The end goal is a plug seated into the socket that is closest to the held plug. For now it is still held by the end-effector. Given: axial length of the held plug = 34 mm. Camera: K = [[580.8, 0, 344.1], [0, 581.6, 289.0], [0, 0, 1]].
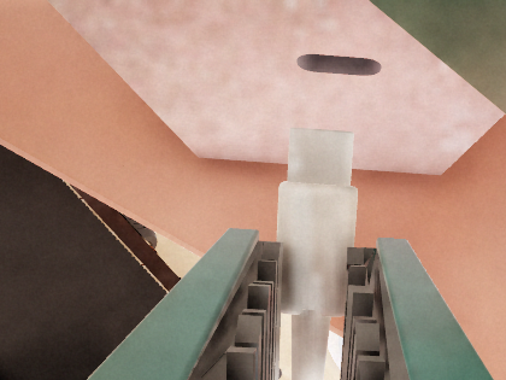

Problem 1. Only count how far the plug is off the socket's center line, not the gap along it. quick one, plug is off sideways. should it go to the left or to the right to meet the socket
to the right
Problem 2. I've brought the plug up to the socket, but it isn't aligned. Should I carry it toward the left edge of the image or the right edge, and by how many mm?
The right edge, 2 mm
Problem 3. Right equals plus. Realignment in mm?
2 mm
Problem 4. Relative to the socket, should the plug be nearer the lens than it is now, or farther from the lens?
Farther
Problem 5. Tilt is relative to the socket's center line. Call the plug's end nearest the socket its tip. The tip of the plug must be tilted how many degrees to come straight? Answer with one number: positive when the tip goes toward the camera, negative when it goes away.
-12°
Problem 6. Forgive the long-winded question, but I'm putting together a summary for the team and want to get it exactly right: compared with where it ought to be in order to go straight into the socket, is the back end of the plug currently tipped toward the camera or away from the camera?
Away
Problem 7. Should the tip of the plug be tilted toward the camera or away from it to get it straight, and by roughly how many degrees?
Away from the camera, 12°
